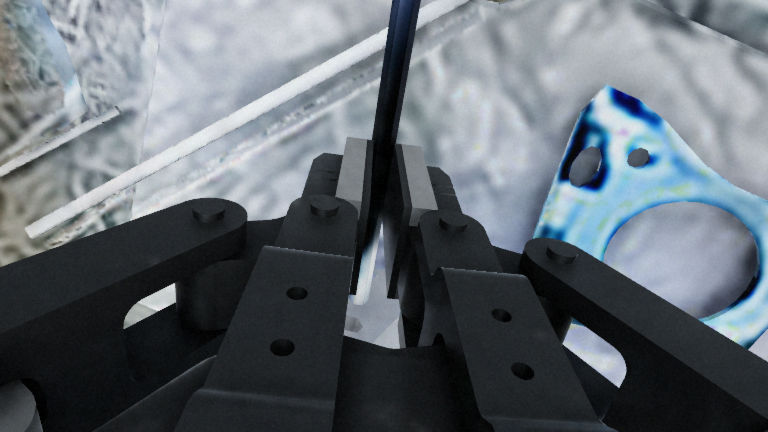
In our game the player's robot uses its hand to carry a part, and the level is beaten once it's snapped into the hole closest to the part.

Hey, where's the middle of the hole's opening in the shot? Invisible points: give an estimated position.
(351, 323)
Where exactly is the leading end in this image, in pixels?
(358, 298)
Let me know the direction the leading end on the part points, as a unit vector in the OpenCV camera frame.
[-0.15, 0.83, 0.55]
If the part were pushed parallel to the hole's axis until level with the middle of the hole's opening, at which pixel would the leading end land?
(353, 312)
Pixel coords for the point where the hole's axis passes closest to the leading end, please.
(356, 310)
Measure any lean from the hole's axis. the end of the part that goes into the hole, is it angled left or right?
right
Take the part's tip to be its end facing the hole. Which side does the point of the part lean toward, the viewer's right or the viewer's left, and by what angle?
The viewer's right, 9°
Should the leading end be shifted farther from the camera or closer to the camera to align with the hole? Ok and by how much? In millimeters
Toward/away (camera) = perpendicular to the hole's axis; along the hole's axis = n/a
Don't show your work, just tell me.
Closer, 5.2 mm
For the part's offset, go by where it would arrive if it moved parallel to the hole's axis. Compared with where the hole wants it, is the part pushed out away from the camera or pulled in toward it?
Pushed out
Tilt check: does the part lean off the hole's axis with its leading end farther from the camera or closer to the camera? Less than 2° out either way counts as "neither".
Farther
